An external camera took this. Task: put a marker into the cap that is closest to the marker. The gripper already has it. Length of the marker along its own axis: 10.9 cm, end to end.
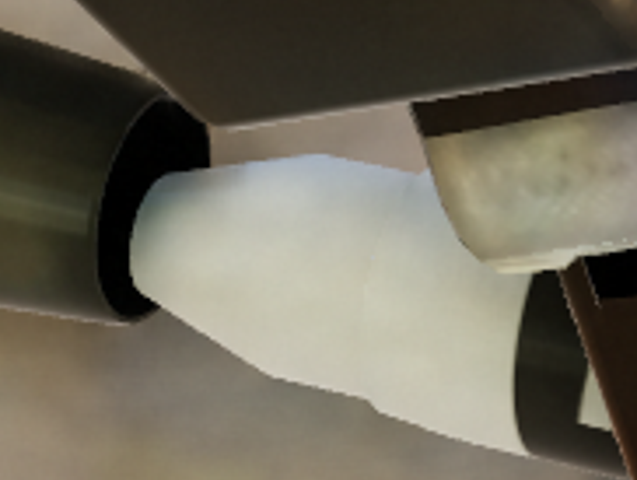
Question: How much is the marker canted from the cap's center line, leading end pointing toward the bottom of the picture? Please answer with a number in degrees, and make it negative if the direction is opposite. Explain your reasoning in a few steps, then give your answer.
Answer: Leading end at (160, 234)
20 mm back along its center line: (442, 297)
If it were straight, that would be at (440, 302)
The difference has a component of 5.0 px toward the top of the picture
At about 16.08 px/mm, that's 5.0 / 16.08 = 0.3 mm
Its tail end leans asin(0.3 / 20) = 1° that way, so its leading end points toward the bottom of the picture
So: 1
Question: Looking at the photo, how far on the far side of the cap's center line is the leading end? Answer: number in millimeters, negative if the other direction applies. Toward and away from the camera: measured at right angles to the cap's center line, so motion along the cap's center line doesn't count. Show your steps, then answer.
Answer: Leading end at (160, 234), cap at (153, 206)
Gap along the axis ≈ 0.5 mm
Pushed straight in, it lands at (153, 232)
Its miss has a component of 5.9 px to the far side
Scale that way ≈ 6.92 px/mm
Offset = 5.9 / 6.92 = 0.9 mm
So: 0.9
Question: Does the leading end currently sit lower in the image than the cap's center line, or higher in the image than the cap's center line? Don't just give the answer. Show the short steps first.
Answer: Leading end at (160, 234), cap at (153, 206)
Gap along the axis ≈ 0.5 mm
Pushed straight in, it lands at (153, 232)
Its miss has a component of 25.6 px toward the bottom of the picture
Scale that way ≈ 15.59 px/mm
Offset = 25.6 / 15.59 = 1.6 mm
So: Lower
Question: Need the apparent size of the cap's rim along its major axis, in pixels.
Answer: 227 px
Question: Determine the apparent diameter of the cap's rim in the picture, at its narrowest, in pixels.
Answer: 101 px
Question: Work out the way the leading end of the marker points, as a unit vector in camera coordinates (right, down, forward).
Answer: [-0.91, -0.18, 0.37]
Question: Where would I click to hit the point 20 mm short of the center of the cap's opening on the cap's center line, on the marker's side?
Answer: (434, 273)
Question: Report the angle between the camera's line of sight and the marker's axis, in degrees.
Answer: 64°
